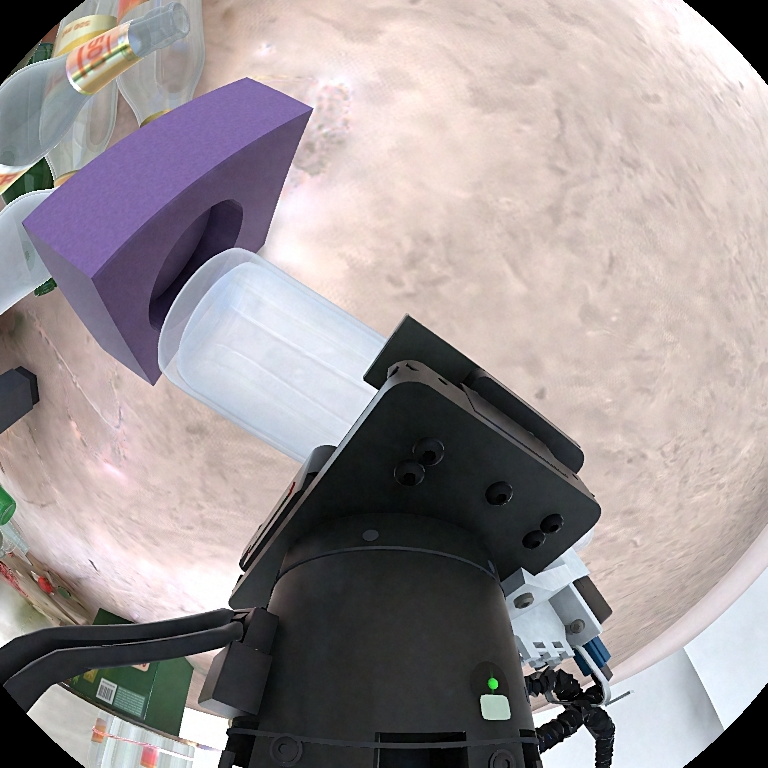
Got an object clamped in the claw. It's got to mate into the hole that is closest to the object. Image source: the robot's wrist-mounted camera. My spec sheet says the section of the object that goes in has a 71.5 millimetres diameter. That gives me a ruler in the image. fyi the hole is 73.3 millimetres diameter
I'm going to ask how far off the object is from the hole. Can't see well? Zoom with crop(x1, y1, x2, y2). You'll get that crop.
crop(50, 130, 430, 510)
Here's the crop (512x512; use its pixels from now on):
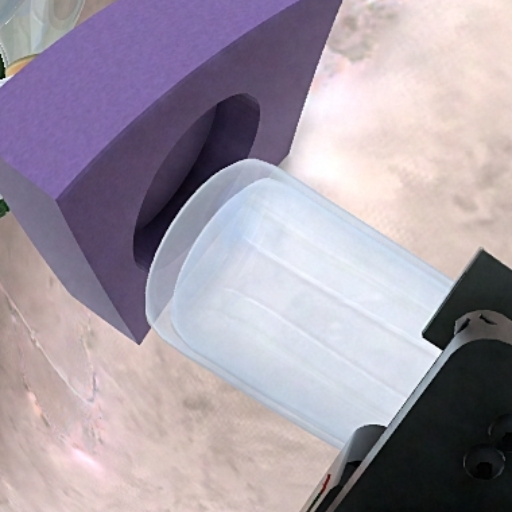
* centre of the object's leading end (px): (203, 242)
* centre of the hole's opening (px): (199, 184)
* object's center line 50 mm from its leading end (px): (318, 316)
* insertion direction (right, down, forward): [-0.81, -0.52, -0.28]
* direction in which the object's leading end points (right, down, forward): [-0.82, -0.53, -0.21]
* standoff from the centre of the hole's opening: 13.8 mm

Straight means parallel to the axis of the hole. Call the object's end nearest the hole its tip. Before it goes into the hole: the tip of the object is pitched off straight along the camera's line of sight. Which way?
Away from the lens
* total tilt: 4.0°
